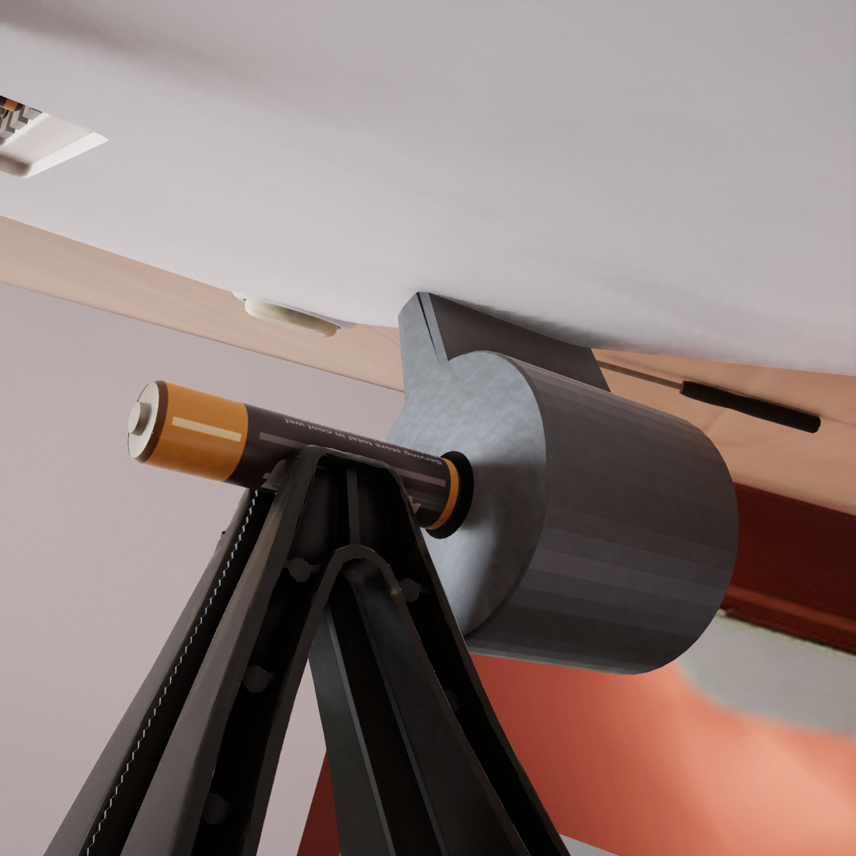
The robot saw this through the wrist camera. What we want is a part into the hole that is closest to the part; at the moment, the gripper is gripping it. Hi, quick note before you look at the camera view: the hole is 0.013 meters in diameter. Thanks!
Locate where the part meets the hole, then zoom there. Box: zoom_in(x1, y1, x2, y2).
zoom_in(200, 320, 540, 660)
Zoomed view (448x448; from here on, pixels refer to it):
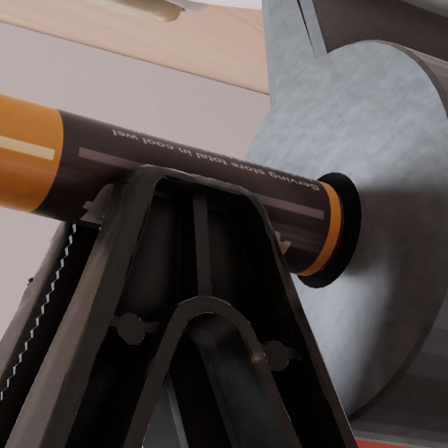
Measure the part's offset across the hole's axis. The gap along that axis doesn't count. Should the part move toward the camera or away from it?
away
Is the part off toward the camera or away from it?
toward
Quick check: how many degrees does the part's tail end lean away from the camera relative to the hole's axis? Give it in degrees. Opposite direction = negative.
0
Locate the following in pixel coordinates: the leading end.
[318, 230]
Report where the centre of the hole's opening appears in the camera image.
[324, 229]
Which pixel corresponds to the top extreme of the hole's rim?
[338, 172]
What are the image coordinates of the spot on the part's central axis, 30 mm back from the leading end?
[64, 166]
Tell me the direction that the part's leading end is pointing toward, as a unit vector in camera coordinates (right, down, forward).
[0.81, 0.24, 0.54]
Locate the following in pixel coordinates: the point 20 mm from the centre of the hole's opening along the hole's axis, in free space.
[167, 191]
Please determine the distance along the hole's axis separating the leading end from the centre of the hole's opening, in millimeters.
2.9 mm
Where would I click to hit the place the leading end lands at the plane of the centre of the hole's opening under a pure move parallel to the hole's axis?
[340, 235]
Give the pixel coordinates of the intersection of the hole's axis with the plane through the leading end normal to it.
[302, 224]
